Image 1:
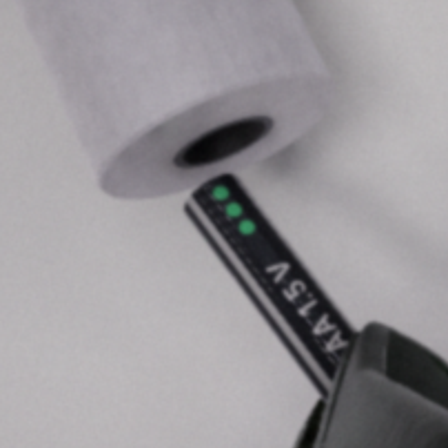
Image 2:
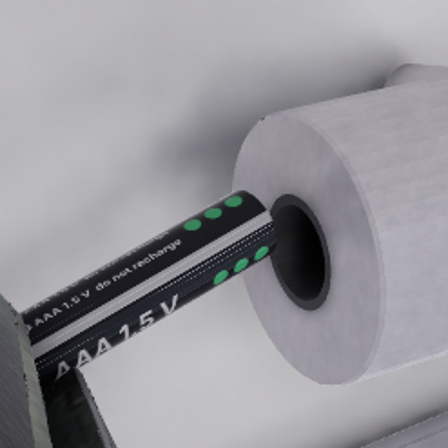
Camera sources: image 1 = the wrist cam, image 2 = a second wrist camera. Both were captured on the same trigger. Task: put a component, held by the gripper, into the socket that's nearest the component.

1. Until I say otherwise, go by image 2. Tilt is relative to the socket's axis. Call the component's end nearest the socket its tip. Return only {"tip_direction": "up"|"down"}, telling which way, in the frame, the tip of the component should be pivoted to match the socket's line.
{"tip_direction": "down"}

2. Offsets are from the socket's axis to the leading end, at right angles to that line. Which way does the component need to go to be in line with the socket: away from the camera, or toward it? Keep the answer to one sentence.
It needs to go away from the camera.

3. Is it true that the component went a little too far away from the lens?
No

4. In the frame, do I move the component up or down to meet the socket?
down

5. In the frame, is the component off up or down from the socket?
up

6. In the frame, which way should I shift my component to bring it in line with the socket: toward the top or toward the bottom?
bottom
